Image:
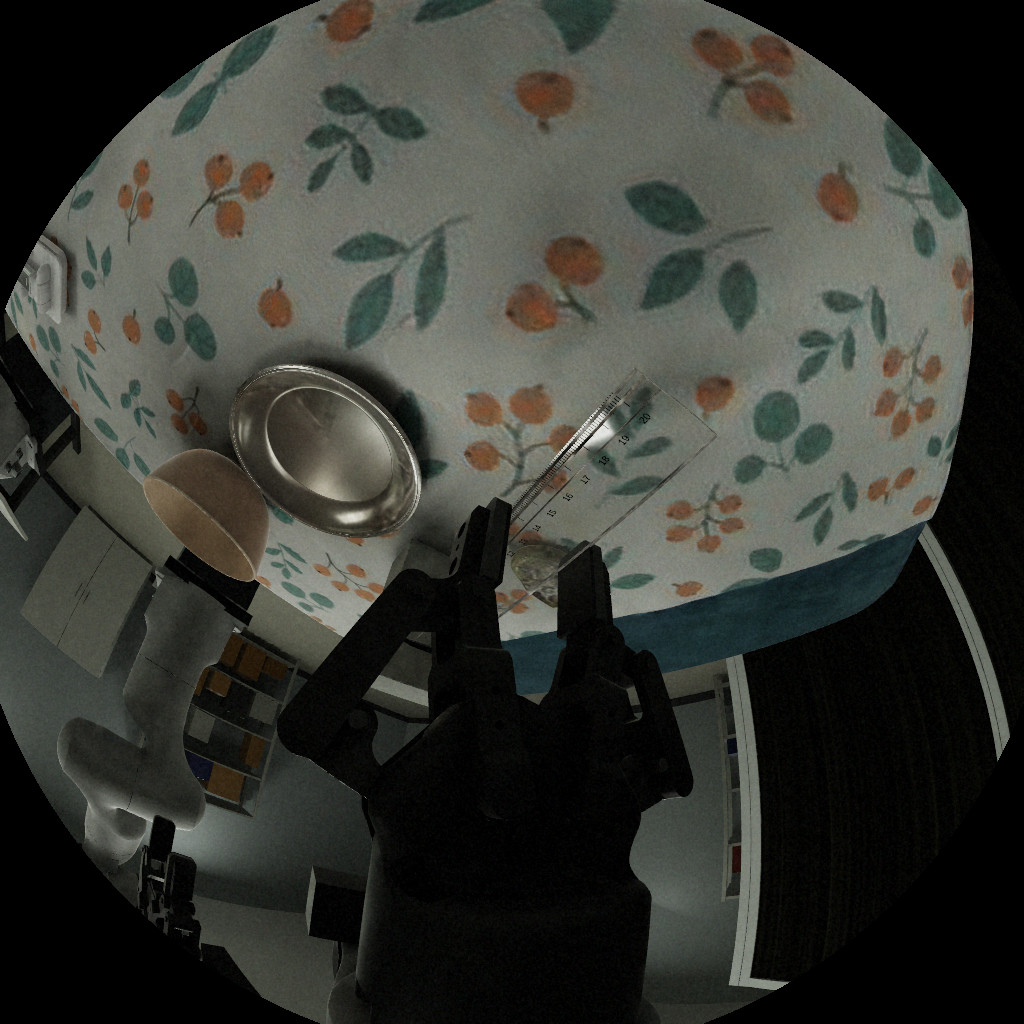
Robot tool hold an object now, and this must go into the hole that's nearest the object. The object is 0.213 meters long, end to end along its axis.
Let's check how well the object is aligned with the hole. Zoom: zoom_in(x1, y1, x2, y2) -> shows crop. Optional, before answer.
zoom_in(370, 580, 470, 680)
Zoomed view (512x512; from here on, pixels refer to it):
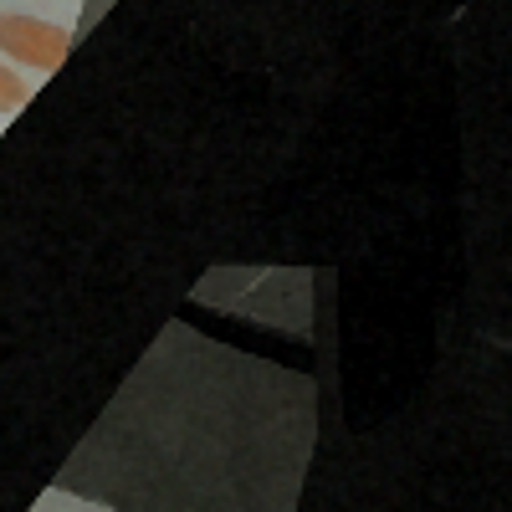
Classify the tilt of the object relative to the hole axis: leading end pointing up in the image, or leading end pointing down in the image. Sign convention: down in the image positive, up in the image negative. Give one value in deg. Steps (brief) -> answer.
Leading end at (286, 334)
10 mm back along its center line: (311, 312)
If it were straight, that would be at (317, 316)
The difference has a component of 2.5 px up in the image
At about 7.27 px/mm, that's 2.5 / 7.27 = 0.3 mm
Its rear end leans asin(0.3 / 10) = 2° that way, so its leading end points down in the image
Answer: 2
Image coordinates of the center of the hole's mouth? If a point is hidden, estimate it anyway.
(275, 343)
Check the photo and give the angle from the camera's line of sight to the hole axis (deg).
28°
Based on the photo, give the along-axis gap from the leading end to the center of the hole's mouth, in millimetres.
4.2 mm
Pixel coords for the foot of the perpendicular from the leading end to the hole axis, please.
(288, 336)
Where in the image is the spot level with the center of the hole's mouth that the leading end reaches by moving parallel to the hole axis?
(273, 342)
